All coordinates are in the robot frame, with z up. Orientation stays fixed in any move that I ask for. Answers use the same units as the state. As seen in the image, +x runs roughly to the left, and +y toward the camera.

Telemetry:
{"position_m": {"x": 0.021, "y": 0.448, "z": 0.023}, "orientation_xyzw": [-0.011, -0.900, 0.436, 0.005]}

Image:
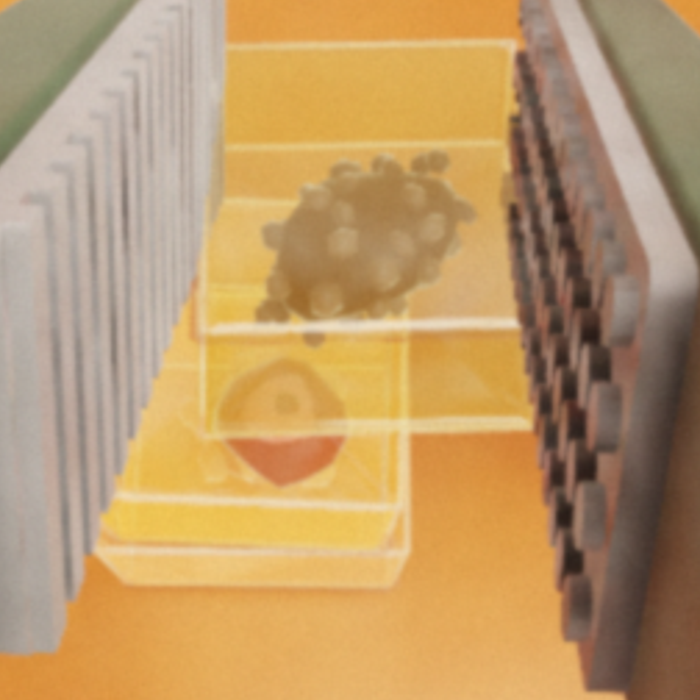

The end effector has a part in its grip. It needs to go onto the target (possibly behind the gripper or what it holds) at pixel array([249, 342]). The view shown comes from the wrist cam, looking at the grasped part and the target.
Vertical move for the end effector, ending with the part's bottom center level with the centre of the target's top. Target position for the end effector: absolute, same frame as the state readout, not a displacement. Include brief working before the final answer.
Now at {"x": 0.021, "y": 0.448, "z": 0.023}
Move by {"x": 0.000, "y": 0.000, "z": -0.005}
x: 0.021 + 0.000 = 0.021
y: 0.448 + 0.000 = 0.448
z: 0.023 - 0.005 = 0.018
Answer: {"x": 0.021, "y": 0.448, "z": 0.018}
